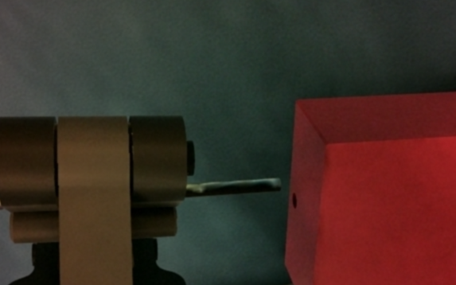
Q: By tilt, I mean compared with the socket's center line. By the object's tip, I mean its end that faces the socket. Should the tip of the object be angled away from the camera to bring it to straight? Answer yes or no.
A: no
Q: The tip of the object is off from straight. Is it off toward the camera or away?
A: away
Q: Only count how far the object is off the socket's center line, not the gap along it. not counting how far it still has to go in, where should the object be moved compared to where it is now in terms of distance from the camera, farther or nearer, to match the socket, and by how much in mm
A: nearer, 2.5 mm
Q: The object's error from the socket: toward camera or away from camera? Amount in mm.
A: Away from camera, 2.5 mm.
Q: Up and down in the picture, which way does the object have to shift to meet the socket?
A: Down
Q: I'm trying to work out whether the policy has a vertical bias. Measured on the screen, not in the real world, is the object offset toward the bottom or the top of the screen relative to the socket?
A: Top
